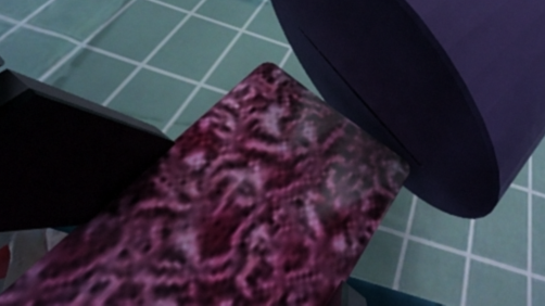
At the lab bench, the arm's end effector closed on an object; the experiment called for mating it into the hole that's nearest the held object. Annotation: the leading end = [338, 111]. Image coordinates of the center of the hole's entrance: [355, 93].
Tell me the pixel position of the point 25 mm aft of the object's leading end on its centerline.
[276, 184]
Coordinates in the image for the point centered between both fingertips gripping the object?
[215, 253]
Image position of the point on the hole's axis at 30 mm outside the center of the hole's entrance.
[258, 165]
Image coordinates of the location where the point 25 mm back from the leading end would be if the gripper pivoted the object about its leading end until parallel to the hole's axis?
[261, 169]
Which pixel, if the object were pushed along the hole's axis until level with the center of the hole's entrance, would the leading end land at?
[353, 99]
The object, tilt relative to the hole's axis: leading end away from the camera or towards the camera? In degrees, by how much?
away, 1.8 deg
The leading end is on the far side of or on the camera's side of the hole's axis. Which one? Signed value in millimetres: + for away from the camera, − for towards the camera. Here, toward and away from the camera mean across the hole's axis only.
6
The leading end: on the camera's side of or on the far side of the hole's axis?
far side
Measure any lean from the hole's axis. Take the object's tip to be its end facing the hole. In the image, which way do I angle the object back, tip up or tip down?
Tip down
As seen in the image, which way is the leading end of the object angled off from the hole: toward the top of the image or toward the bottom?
top
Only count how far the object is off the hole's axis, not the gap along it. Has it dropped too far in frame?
Yes
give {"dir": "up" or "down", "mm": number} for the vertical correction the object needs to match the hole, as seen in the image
{"dir": "up", "mm": 1}
